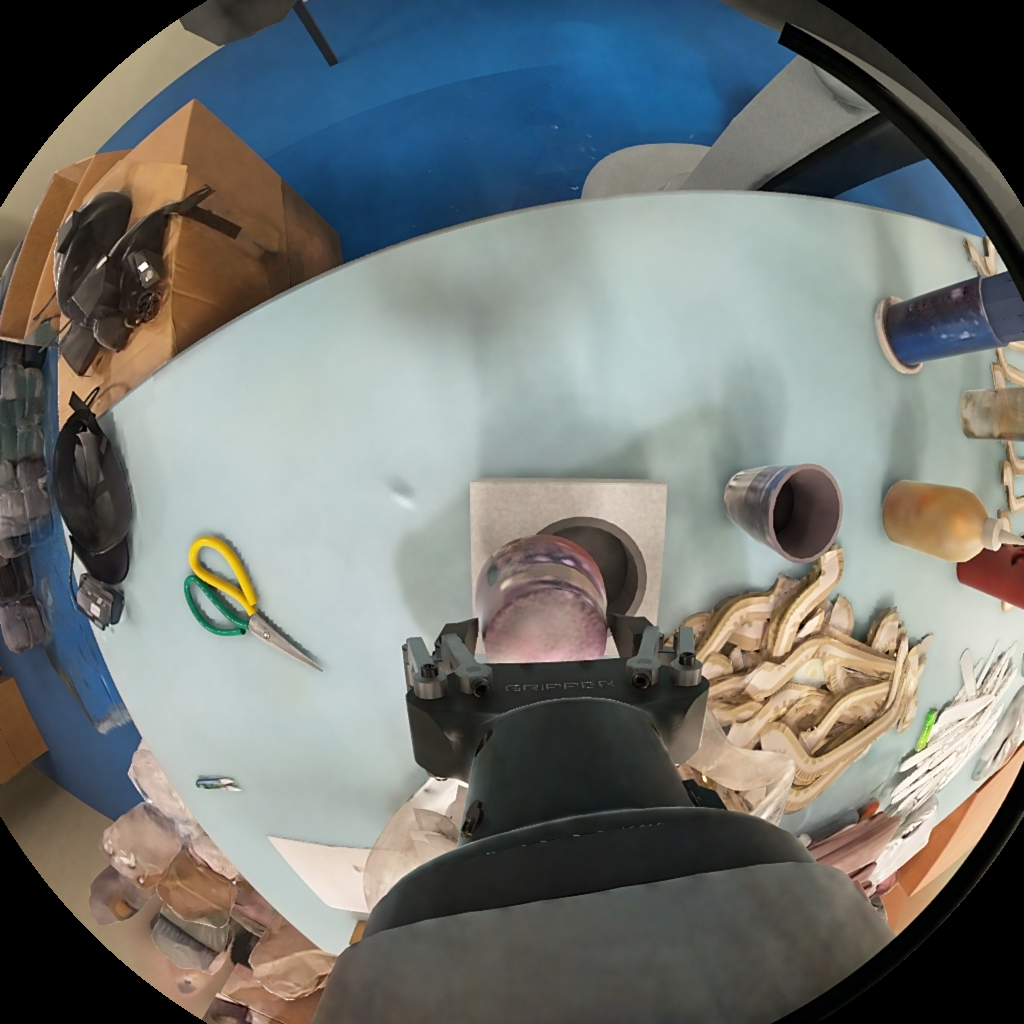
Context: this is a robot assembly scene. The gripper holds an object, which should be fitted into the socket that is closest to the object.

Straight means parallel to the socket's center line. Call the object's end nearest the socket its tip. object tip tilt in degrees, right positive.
-3
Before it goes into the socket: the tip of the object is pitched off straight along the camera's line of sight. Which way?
Toward the lens
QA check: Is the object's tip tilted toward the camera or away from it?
The tip is tilted 4° toward the camera.
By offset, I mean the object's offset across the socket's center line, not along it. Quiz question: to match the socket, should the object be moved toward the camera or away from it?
Away from it
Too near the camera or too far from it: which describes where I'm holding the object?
Too near the camera.
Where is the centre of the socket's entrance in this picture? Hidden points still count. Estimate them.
[580, 583]
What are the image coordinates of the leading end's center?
[539, 597]
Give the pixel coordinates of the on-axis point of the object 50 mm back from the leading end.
[545, 634]
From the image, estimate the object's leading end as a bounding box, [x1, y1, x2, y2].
[474, 534, 603, 652]
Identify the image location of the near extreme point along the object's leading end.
[528, 535]
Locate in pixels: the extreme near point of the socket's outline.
[572, 526]
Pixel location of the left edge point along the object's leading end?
[476, 607]
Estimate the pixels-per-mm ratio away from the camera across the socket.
1.3
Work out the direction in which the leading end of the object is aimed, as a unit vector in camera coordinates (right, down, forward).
[0.01, -0.20, 0.98]
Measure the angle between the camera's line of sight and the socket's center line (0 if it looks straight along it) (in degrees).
19 degrees
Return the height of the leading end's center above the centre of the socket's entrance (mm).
35.0 mm
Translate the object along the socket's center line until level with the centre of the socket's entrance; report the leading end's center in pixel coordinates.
[539, 580]
